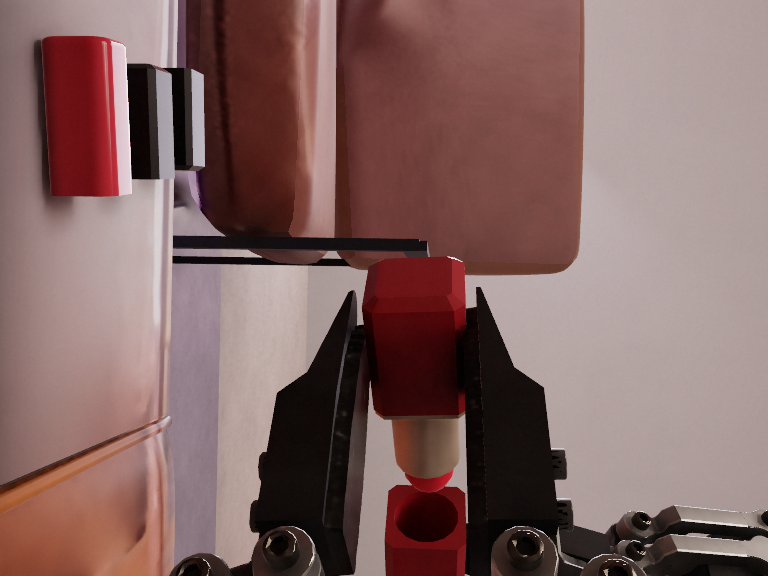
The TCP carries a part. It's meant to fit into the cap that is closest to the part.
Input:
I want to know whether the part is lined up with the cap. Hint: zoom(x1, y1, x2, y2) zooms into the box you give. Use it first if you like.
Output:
zoom(230, 246, 560, 576)
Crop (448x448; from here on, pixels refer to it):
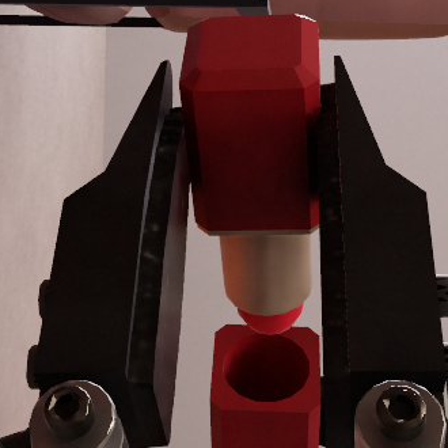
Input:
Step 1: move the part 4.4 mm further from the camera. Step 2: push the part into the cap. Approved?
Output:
No. Swing the part's back end 3.7° to the right and 2.0° nearer to the camera, pivoting on its leading end. Then make that move, and guide it straight in.
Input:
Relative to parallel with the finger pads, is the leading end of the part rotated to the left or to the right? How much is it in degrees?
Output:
Right, 0.4°
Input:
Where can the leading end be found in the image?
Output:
[271, 322]
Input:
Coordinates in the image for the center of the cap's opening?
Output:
[266, 366]
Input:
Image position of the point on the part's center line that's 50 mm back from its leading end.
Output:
[253, 91]
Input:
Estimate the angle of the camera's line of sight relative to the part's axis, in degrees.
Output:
44.4°
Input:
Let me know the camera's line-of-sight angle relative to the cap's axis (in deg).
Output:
40.1°
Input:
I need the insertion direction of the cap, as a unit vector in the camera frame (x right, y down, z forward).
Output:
[0.02, 0.83, 0.56]
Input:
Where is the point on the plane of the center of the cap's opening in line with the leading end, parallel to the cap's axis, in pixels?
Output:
[270, 385]
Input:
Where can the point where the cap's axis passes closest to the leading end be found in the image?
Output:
[266, 304]
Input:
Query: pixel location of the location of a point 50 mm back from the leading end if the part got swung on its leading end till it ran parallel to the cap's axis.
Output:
[274, 98]
